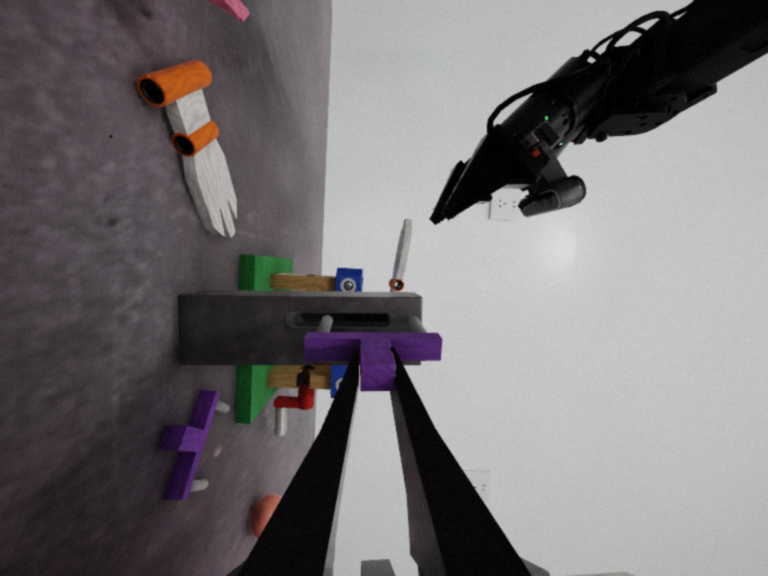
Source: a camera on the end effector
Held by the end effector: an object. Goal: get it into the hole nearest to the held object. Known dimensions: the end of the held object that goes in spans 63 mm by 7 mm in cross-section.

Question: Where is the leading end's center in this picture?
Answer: (370, 317)
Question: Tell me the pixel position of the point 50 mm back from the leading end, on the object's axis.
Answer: (374, 347)
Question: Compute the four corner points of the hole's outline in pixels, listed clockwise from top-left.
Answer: (293, 312), (390, 313), (390, 327), (293, 326)
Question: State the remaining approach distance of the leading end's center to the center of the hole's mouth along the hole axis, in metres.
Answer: Unclear from nearly end-on: about 0.0000 to 0.0130 m. A side view would settle it.
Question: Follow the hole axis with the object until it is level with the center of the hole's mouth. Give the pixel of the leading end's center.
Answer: (370, 316)
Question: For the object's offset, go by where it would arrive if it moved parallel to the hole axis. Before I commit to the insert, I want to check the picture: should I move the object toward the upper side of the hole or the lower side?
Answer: Move it toward the lower side in the picture.
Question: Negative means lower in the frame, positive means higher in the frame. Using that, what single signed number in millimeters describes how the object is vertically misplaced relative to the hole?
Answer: +2.1 mm
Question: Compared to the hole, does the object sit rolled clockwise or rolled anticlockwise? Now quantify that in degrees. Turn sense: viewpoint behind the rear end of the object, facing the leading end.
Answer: Clockwise, 1°
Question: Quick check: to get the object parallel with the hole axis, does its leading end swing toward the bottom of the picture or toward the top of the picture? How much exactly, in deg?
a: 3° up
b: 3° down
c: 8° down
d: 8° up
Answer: c
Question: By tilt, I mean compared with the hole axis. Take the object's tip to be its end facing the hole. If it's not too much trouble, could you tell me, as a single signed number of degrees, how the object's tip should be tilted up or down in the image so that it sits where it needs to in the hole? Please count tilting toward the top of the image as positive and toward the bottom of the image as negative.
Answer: -8°
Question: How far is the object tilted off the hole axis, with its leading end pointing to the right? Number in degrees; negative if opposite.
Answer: -3
